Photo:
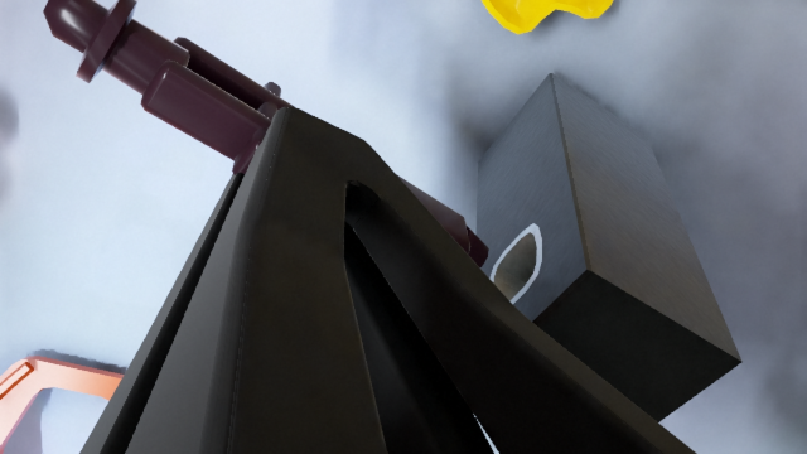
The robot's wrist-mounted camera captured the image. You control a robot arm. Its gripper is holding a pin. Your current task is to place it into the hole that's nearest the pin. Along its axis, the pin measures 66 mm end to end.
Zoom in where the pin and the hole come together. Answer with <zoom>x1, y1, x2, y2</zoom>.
<zoom>390, 170, 590, 370</zoom>
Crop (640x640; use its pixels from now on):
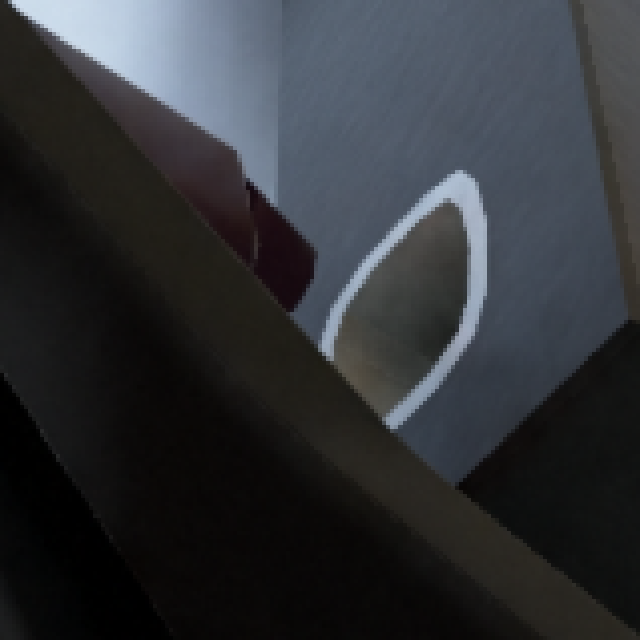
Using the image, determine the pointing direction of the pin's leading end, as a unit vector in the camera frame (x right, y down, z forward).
[0.77, 0.46, 0.44]
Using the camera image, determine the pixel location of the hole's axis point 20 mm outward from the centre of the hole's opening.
[62, 124]
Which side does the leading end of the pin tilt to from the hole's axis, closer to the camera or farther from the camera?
Farther
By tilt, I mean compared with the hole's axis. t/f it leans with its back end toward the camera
true
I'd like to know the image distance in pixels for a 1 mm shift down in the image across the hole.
19.9
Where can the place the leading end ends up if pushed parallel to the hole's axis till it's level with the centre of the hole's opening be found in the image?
[398, 357]
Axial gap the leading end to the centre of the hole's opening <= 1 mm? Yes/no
No
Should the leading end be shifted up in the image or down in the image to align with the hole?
Up
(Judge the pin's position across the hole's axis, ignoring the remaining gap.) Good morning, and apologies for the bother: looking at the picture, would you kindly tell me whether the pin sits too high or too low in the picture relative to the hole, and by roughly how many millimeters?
Too low, by 1.6 mm
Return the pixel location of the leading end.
[276, 286]
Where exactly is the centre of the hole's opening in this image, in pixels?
[397, 320]
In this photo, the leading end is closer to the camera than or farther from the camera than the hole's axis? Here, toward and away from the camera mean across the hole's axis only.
Closer
